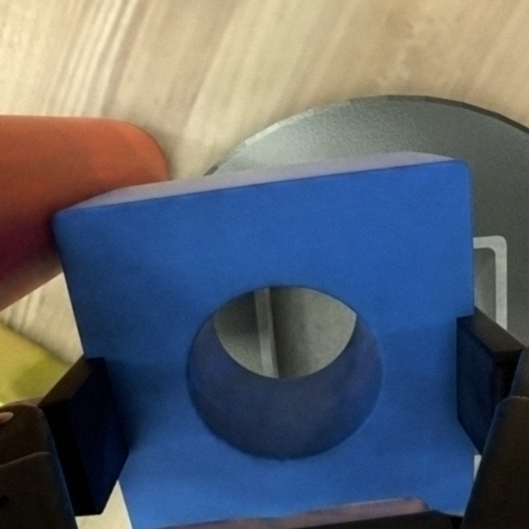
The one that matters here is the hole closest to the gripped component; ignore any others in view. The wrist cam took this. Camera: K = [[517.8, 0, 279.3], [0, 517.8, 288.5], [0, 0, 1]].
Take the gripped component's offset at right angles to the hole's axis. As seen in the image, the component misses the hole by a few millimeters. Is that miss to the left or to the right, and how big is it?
To the left, 25.7 mm

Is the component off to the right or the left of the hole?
It's off to the left.

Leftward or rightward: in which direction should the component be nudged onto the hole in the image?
Rightward

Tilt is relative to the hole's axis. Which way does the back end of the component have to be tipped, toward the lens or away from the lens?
Toward the lens

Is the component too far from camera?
No

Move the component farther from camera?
Yes

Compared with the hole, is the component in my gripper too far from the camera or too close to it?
It's too close to the camera.
